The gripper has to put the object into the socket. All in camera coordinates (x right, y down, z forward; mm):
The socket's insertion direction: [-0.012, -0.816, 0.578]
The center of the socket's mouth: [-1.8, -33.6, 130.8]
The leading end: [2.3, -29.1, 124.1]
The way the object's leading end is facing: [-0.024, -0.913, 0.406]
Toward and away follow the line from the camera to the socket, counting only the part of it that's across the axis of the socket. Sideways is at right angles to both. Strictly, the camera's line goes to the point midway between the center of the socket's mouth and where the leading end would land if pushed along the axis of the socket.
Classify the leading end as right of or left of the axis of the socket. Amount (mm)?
4.1 mm right
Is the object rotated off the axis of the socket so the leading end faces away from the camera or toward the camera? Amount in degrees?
11° toward
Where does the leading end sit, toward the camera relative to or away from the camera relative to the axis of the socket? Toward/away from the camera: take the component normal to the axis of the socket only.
toward
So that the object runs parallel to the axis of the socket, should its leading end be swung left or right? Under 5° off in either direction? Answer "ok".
ok
